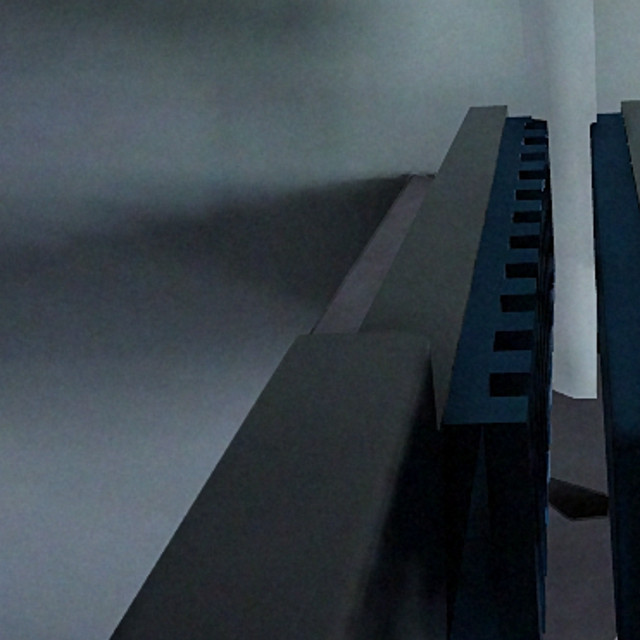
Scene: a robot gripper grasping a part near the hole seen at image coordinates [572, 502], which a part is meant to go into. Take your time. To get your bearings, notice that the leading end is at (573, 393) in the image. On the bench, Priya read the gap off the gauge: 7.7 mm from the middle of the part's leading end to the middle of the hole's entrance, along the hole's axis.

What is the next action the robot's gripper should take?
Swing the part's rear end 5° right and 10° to the near side, pivoting on its leading end. Move the part 8 mm to the near side. Then guide it straight in.
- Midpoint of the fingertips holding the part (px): (567, 190)
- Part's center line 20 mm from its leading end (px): (565, 234)
